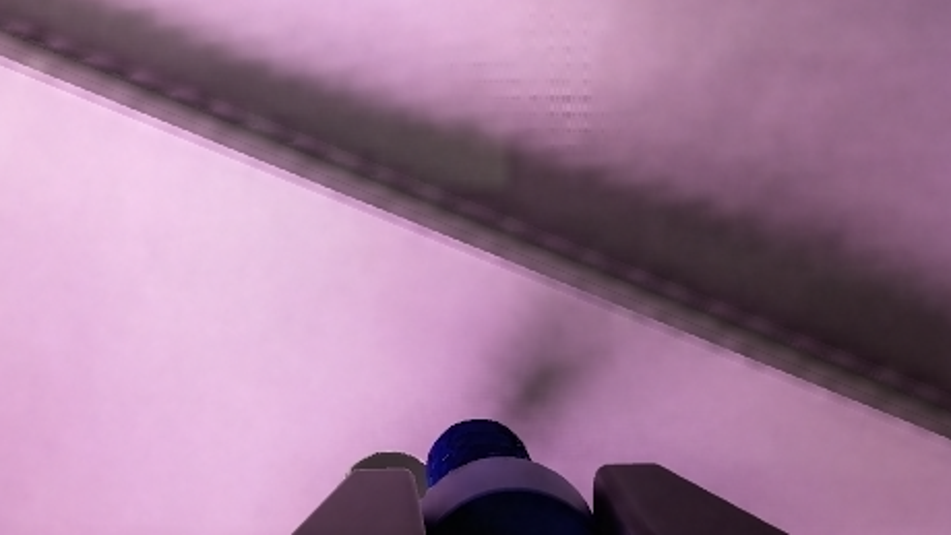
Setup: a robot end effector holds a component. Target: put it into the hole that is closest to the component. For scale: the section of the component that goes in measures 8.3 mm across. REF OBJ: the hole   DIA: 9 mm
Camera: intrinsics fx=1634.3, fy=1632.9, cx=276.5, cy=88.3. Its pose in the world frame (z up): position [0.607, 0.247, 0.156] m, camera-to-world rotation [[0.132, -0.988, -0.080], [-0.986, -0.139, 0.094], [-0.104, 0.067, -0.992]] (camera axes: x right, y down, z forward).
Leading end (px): (477, 468)
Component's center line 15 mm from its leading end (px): (493, 524)
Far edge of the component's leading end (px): (476, 520)
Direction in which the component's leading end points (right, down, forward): [0.05, -0.03, 1.00]
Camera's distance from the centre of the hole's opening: 14.2 cm
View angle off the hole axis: 18°
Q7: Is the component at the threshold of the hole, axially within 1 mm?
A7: No
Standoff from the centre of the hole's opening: 6.7 mm
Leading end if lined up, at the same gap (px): (388, 532)
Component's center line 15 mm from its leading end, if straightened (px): (481, 532)
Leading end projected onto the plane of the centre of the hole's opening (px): (476, 444)
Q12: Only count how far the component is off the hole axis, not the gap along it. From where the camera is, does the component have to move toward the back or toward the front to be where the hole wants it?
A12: back
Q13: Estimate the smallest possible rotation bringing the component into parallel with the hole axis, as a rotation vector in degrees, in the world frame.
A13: [-3, -3, 0]
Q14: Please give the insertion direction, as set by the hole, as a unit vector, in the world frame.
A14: [0.00, 0.00, -1.00]
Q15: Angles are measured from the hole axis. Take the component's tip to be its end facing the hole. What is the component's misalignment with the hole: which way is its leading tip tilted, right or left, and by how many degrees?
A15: Left, 3 degrees
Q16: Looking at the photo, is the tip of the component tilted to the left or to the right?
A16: To the left.
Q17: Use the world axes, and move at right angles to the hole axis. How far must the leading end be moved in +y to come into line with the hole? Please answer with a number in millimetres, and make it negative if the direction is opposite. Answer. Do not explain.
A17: 6.2
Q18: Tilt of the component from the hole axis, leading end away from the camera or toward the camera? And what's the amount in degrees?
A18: Away, 2°
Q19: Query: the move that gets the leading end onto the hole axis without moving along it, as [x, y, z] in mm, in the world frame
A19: [-6.3, 6.2, 0.0]
